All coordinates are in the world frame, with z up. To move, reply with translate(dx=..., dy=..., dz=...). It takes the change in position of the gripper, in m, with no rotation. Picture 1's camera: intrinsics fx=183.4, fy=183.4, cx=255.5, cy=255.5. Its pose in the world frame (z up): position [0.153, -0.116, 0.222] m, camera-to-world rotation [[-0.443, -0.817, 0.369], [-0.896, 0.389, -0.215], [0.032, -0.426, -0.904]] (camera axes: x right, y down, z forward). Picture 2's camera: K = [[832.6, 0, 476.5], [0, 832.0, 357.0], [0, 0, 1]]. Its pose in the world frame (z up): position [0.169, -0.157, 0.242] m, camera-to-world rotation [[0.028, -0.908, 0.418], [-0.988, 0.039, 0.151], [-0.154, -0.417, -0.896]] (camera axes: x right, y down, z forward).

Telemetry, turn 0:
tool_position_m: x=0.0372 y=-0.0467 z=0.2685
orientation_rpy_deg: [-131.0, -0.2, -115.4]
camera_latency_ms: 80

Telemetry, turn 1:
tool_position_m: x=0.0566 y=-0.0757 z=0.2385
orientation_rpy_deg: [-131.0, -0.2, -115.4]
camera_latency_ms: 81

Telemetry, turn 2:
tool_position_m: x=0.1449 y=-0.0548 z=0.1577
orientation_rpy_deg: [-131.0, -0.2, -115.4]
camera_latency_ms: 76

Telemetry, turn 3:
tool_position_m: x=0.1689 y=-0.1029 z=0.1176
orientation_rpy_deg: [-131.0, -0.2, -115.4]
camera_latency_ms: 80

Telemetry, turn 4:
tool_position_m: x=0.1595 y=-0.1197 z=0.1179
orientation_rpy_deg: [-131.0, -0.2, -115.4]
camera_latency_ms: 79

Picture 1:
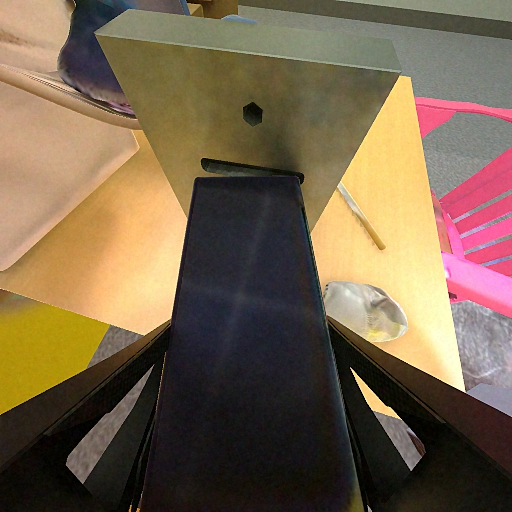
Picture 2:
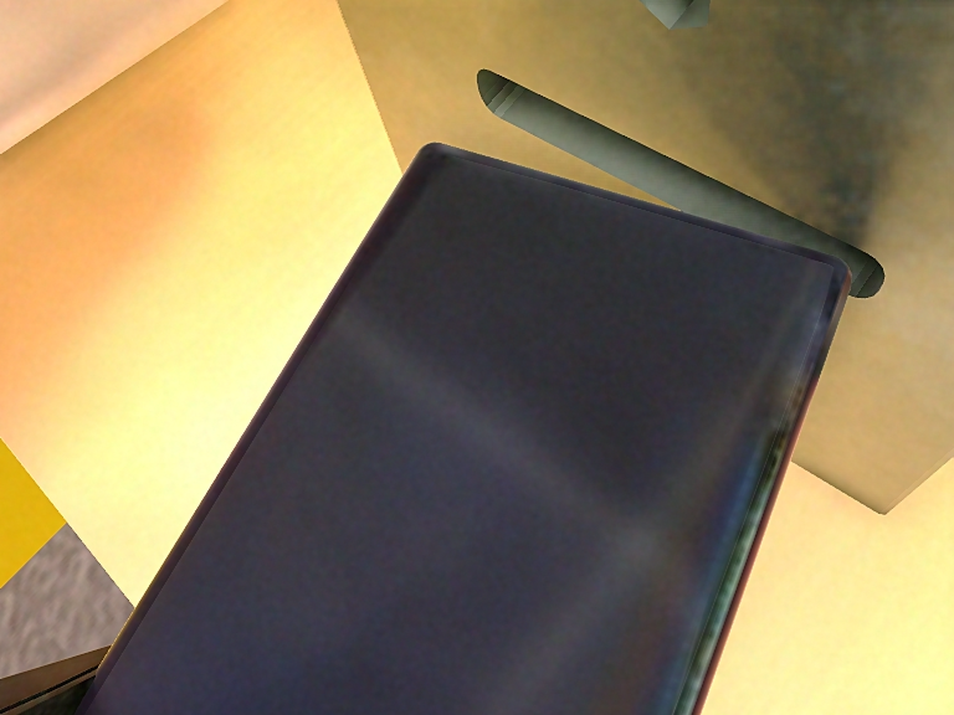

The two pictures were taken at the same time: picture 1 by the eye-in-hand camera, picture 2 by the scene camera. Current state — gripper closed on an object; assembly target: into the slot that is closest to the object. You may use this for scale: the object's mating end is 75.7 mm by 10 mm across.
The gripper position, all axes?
x=0.1595 y=-0.1197 z=0.1179

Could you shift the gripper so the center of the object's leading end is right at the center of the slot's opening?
translate(dx=0.0045, dy=-0.0061, dz=0.0005)

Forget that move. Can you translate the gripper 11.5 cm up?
translate(dx=0.0000, dy=0.0000, dz=0.1150)

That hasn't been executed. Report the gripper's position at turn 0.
x=0.0372 y=-0.0467 z=0.2685
